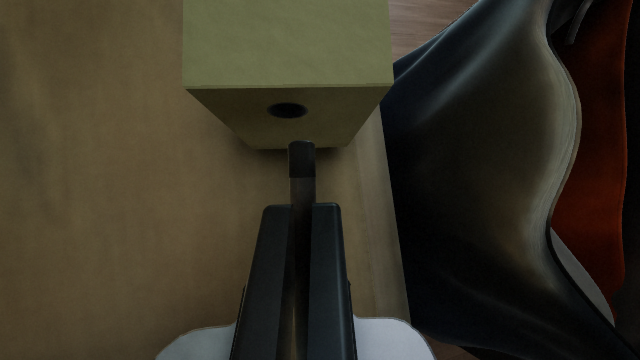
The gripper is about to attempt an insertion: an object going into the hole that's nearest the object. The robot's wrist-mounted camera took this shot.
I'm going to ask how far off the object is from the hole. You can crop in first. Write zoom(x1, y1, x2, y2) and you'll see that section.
zoom(180, 80, 380, 280)
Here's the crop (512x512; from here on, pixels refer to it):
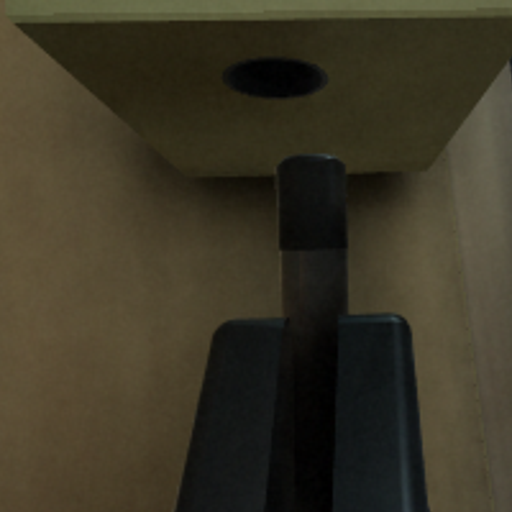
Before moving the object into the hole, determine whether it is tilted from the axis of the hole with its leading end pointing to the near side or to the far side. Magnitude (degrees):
Near side, 8°
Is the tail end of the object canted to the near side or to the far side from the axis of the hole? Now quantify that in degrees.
Far side, 8°
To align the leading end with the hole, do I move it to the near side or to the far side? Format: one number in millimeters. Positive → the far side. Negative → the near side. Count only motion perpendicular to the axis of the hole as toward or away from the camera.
-0.1
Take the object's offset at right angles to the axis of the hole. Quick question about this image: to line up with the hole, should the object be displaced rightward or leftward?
It should be displaced leftward.
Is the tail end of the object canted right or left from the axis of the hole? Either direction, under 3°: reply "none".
none
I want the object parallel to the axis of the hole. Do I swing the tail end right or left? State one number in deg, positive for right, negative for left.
0
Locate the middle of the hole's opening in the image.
[275, 80]
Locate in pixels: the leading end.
[310, 157]
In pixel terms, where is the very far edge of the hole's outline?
[277, 97]
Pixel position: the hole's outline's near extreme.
[273, 59]
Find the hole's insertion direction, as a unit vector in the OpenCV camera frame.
[-0.04, -1.00, 0.08]
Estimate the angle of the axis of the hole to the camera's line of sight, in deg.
68°
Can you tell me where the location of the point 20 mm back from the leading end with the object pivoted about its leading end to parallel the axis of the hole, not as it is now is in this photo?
[316, 335]
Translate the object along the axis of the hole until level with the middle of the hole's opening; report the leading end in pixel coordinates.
[307, 80]
